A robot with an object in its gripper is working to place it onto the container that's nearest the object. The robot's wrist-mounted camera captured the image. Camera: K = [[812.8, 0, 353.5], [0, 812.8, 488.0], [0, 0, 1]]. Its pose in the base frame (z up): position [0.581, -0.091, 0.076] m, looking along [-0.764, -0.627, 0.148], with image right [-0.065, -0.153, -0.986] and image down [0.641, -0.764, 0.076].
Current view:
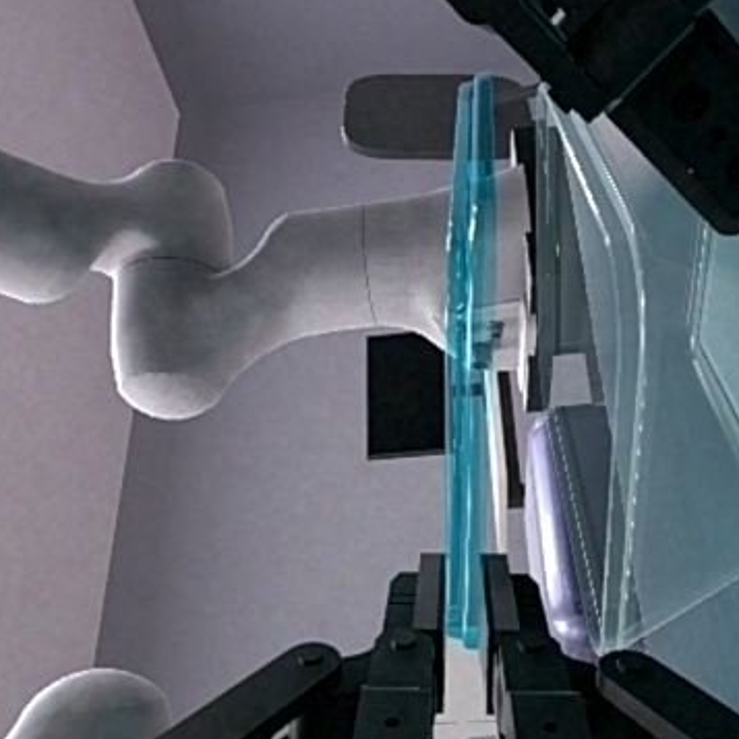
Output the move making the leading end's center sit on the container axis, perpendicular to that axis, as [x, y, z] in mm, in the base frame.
[3.5, -0.4, 0.0]
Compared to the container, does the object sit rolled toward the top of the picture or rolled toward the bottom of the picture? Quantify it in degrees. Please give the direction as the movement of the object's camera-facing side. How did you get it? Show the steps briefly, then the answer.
Across its leading end, its midline runs from x=479, y=514 to x=493, y=124
Matched to the container, that would run from x=479, y=512 to x=493, y=126
So it's rolled about 1° toward the top of the picture
Answer: up, 1 degree
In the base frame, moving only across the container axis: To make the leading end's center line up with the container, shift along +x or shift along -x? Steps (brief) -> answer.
Move toward the bottom of the picture ≈ 2.2 mm, along [0.51, -0.86, 0.00]
Move to the far side ≈ -2.7 mm, along [-0.86, -0.51, 0.00]
x: 2.2 × 0.51 + -2.7 × -0.86 = 3.4 mm
Answer: +x
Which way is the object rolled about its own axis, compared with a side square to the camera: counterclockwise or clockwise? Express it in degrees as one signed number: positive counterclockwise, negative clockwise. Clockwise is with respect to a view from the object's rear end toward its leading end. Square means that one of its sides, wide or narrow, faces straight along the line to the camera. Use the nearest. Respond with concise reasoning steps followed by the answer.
Across its leading end, its midline runs from x=479, y=514 to x=493, y=124
Square to the camera, that would run from x=480, y=560 to x=490, y=124
So it's rolled about 29° clockwise
Answer: -29
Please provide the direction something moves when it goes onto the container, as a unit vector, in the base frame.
[0.00, 0.00, -1.00]
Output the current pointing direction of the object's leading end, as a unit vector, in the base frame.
[0.05, -0.08, -1.00]
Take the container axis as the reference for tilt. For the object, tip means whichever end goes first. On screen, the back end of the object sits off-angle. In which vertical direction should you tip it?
Down
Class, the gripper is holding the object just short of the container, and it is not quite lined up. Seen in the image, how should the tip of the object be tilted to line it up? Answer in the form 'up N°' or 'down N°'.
up 6°
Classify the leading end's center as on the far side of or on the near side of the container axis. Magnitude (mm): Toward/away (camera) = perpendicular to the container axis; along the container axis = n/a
Hard to tell from this view: probably between 3.0 mm to the near side and 17.0 mm to the far side. A closer look or another angle would help.
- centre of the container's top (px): x=565, y=351
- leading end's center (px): x=485, y=351
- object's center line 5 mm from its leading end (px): x=466, y=351
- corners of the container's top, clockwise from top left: x=536, y=67, x=626, y=275, x=600, y=688, x=539, y=384
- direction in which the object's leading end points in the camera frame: [0.99, 0.02, -0.14]
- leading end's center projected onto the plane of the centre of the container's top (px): x=564, y=343
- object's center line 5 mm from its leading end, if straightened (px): x=467, y=353
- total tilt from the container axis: 6 degrees
